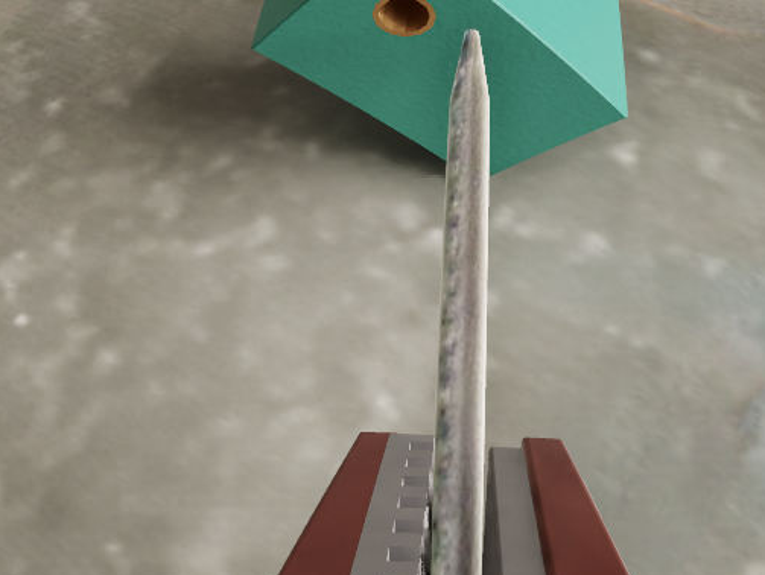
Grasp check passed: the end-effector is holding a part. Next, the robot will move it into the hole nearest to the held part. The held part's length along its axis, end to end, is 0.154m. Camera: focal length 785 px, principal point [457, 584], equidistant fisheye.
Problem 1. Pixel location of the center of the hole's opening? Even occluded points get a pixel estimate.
[404, 15]

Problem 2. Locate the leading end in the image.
[471, 34]

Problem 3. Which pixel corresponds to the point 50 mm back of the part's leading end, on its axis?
[462, 337]

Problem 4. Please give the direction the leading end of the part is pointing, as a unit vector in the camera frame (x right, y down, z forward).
[0.03, -0.99, 0.14]

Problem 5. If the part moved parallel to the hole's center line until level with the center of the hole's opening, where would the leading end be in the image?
[473, 7]

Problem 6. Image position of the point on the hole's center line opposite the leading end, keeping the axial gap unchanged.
[400, 41]

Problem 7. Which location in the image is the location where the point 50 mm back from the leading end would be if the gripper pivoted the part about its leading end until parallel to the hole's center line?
[452, 343]

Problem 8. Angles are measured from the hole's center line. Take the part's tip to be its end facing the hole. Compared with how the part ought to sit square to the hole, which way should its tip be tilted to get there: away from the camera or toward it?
Toward it

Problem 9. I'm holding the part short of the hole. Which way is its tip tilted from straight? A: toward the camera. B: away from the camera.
B

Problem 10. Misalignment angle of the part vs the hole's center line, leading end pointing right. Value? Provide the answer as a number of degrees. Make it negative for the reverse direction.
-1

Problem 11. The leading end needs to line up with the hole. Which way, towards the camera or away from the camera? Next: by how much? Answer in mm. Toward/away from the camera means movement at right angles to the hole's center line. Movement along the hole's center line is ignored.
away, 2.9 mm

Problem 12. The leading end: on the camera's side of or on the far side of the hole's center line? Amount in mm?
camera's side, 2.9 mm

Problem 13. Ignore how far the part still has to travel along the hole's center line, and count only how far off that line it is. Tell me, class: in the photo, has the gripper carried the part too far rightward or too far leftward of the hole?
It has carried it too far rightward.

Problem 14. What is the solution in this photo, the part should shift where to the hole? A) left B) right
A
